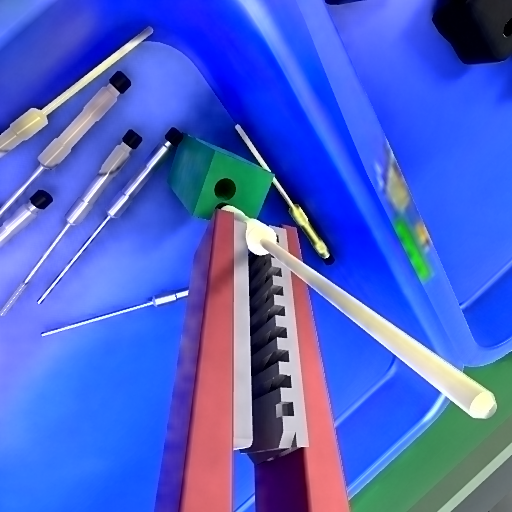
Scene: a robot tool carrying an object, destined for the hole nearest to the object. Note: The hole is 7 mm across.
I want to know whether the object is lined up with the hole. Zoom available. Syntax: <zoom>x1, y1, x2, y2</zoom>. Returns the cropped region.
<zoom>180, 140, 280, 240</zoom>
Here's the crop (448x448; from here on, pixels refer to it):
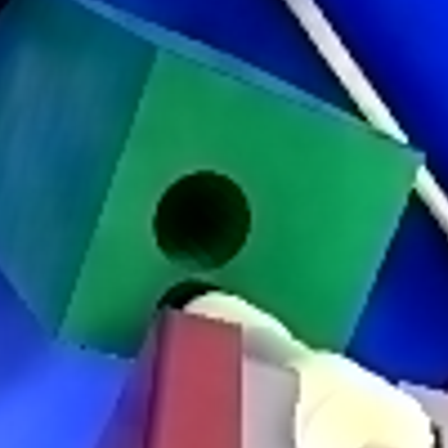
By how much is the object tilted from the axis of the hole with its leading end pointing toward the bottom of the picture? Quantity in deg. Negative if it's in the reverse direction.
+11
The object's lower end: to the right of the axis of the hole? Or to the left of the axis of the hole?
Left
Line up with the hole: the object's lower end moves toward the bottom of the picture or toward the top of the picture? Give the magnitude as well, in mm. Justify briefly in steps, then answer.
Leading end at (193, 320), hole at (202, 222)
Gap along the axis ≈ 1.1 mm
Pushed straight in, it lands at (188, 315)
Its miss has a component of 90.7 px toward the bottom of the picture
Scale that way ≈ 13.83 px/mm
Offset = 90.7 / 13.83 = 6.6 mm
=> Up, 6.6 mm
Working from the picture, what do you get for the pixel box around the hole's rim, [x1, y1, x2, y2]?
[153, 171, 250, 272]
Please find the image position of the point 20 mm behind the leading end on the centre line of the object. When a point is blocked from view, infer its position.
(257, 368)
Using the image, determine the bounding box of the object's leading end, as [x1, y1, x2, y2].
[152, 278, 234, 361]
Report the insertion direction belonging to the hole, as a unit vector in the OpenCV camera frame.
[-0.40, -0.42, 0.81]
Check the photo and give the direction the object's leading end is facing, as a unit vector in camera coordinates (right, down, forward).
[-0.28, -0.26, 0.92]
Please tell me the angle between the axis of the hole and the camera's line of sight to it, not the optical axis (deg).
24°
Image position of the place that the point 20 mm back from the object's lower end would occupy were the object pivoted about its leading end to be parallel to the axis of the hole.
(300, 426)
